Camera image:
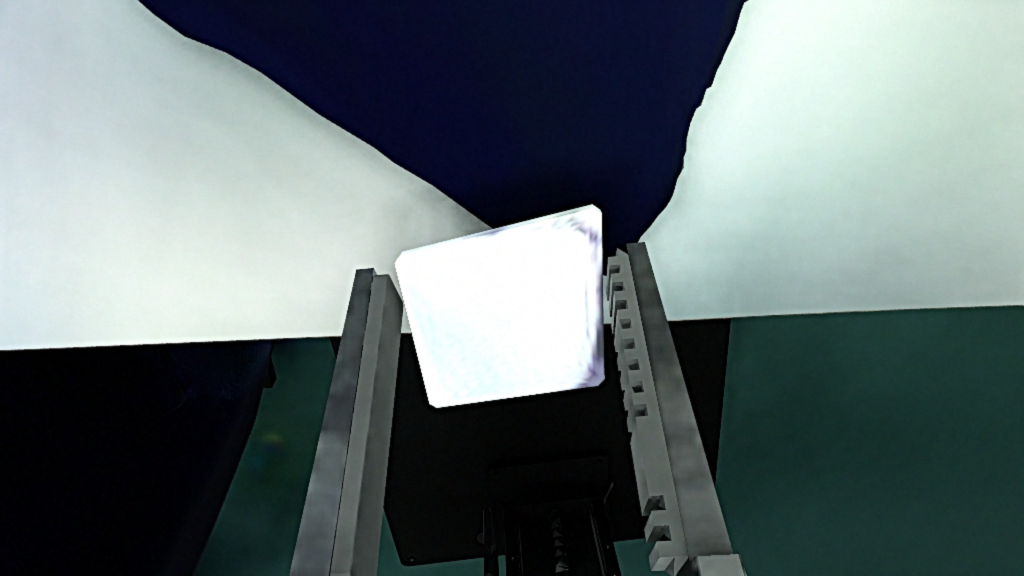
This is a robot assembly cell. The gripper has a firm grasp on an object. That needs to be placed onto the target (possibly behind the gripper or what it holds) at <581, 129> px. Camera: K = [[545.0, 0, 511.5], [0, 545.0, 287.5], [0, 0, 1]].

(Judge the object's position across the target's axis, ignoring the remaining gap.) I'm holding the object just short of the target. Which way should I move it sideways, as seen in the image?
Right.

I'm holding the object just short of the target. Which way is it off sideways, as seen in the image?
Left.

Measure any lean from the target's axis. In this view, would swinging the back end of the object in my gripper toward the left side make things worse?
Yes

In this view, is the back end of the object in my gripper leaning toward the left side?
Yes

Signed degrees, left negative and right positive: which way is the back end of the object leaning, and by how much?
-3°

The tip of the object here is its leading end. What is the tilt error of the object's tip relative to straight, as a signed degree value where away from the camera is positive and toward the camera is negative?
+3°

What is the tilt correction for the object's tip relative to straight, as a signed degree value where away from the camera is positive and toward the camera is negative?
-3°

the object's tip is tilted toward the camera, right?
no

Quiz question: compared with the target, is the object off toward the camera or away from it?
Away from it

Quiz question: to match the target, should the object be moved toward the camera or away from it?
Toward it

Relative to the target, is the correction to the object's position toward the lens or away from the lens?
Toward the lens
